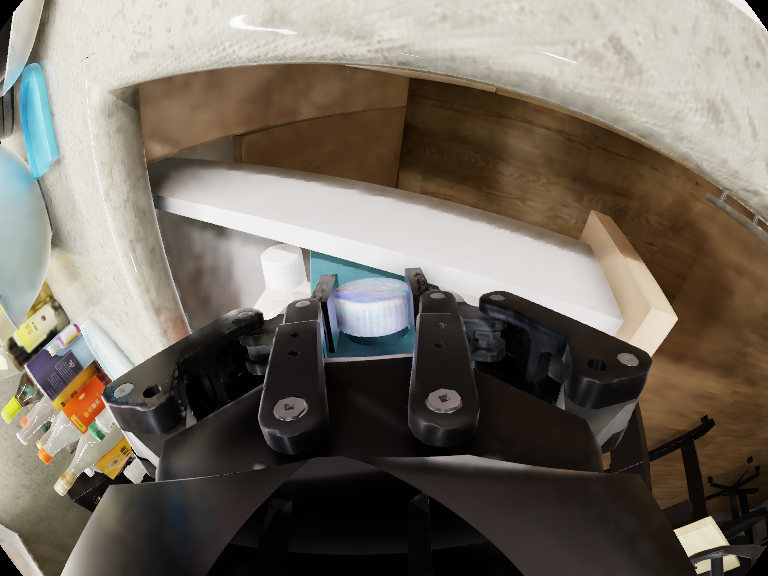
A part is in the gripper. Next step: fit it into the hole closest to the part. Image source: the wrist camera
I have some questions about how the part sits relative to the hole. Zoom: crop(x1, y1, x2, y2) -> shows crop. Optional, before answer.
crop(310, 260, 450, 400)
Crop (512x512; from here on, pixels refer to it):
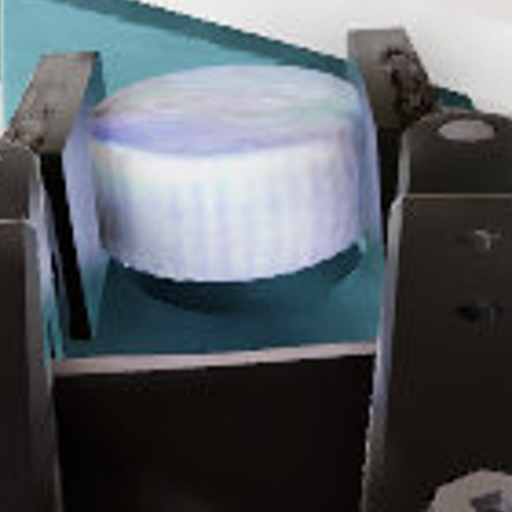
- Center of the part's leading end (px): [234, 217]
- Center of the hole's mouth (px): [237, 222]
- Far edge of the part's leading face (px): [235, 164]
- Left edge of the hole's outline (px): [104, 224]
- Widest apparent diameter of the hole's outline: 264 px
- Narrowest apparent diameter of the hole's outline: 172 px
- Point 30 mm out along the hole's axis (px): [233, 22]
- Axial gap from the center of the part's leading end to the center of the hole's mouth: 9.4 mm
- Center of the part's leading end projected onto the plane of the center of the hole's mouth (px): [235, 275]
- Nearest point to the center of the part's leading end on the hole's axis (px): [236, 164]

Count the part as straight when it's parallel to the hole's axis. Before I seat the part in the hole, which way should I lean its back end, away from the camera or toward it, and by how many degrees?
Toward the camera, by 15 degrees.

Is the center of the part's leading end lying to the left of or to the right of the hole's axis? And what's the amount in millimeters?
0.3 mm left

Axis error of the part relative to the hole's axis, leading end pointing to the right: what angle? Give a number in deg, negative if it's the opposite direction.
3

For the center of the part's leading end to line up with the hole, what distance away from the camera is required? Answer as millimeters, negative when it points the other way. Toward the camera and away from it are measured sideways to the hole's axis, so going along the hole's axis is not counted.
10.3

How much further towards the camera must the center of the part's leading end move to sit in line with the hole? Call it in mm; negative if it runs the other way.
-10.3
